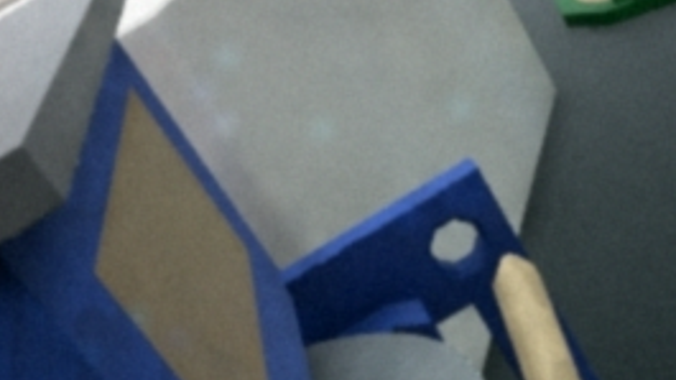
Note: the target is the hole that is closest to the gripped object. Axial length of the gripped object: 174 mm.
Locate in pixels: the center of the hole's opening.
(458, 247)

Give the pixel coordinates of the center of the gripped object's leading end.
(509, 261)

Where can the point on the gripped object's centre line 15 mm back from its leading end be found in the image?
(528, 313)

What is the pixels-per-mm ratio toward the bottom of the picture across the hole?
5.1

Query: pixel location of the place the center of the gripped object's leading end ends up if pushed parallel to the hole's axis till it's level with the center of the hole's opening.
(489, 234)

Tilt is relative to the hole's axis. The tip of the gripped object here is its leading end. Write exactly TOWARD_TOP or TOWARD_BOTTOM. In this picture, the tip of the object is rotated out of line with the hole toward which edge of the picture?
TOWARD_TOP

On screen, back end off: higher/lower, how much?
Lower, 17°

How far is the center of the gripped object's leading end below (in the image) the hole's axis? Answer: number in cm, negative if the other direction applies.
-0.2
